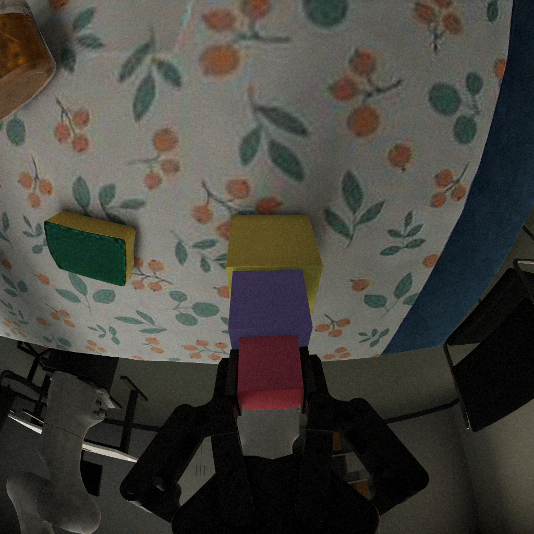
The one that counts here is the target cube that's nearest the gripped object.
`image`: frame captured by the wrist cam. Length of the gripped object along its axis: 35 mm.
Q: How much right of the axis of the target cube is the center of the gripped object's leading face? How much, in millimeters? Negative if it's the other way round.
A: -0.6
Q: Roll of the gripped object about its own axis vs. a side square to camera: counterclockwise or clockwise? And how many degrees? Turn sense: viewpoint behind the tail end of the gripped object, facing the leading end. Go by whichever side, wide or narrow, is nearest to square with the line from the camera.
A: 0°
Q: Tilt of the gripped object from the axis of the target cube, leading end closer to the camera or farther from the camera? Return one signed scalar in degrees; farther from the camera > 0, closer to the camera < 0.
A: 0
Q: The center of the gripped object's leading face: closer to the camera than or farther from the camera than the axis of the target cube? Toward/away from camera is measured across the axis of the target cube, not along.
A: closer
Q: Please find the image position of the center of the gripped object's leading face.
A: (269, 350)
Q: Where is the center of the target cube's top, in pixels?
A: (270, 350)
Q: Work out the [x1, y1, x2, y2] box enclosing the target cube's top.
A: [227, 327, 313, 367]
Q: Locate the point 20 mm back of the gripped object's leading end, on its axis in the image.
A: (270, 378)
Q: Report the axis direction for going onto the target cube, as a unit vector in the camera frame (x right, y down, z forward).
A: [-0.03, -0.68, 0.74]
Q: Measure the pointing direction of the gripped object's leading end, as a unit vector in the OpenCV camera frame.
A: [-0.03, -0.67, 0.74]
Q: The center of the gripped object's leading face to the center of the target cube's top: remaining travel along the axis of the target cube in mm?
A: 2.6 mm
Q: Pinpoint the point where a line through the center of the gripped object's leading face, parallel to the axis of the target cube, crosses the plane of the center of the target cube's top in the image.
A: (269, 346)
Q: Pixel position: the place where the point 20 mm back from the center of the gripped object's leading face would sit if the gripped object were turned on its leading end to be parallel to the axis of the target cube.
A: (270, 378)
